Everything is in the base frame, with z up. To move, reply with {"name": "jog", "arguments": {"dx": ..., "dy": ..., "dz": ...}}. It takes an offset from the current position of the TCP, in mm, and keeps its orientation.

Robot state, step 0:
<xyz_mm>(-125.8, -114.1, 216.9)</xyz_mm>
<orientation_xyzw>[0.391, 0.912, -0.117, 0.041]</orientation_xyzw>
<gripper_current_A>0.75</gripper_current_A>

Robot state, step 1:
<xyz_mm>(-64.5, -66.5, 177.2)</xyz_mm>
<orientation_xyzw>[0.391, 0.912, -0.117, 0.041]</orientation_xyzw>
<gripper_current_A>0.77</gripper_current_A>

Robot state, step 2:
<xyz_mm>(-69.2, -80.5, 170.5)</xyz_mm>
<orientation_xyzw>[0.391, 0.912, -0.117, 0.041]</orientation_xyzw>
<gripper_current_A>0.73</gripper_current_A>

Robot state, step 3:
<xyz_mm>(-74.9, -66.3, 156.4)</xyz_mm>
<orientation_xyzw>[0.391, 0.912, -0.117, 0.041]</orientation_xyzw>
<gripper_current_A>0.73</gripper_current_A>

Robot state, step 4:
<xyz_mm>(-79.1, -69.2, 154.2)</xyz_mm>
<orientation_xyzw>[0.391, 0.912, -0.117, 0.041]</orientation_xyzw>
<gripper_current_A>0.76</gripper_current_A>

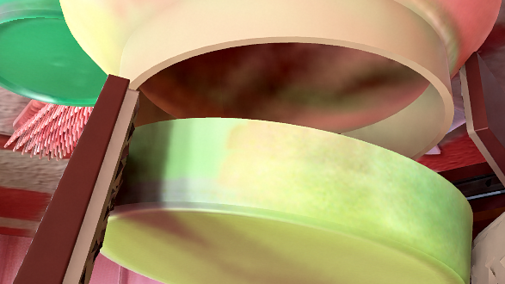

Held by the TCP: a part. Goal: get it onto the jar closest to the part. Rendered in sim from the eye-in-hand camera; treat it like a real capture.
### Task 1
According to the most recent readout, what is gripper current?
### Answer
0.76 A

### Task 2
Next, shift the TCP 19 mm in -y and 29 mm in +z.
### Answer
{"name": "jog", "arguments": {"dx": 0.0, "dy": -19.0, "dz": 29.0}}

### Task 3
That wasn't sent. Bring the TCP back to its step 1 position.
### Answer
{"name": "jog", "arguments": {"dx": 14.6, "dy": 2.7, "dz": 23.0}}

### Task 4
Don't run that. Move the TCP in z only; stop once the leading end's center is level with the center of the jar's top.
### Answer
{"name": "jog", "arguments": {"dx": 0.0, "dy": 0.0, "dz": -17.0}}
